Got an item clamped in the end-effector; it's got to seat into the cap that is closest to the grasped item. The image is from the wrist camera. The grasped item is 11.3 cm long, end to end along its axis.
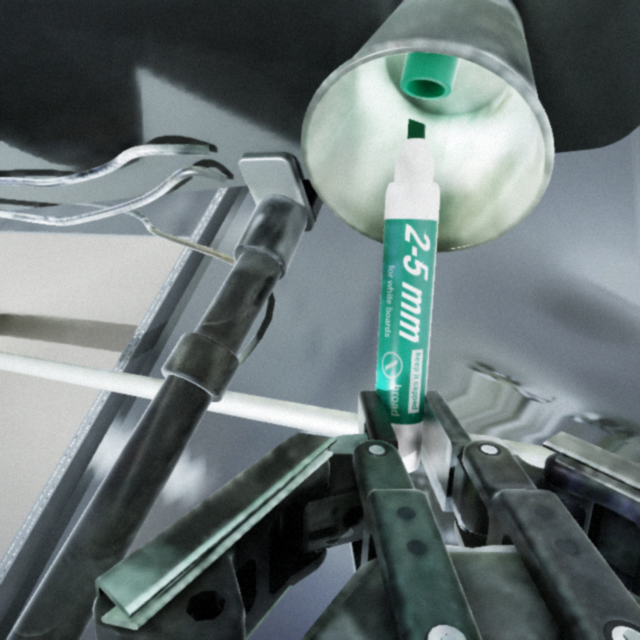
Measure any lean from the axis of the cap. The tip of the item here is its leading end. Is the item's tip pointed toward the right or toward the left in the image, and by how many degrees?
Toward the left, 8.9°
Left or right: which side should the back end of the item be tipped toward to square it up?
Left
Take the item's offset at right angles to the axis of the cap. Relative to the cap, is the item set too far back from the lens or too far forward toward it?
Too far forward toward the lens, 5 mm.
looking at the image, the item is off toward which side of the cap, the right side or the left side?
the left side
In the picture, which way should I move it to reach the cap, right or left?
right
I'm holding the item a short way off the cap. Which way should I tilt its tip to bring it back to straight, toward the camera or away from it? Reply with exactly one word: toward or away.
away
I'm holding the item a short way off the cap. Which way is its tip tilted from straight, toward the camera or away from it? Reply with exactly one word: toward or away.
toward
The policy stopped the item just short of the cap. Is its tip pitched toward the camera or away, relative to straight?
Its tip is pitched toward the camera.
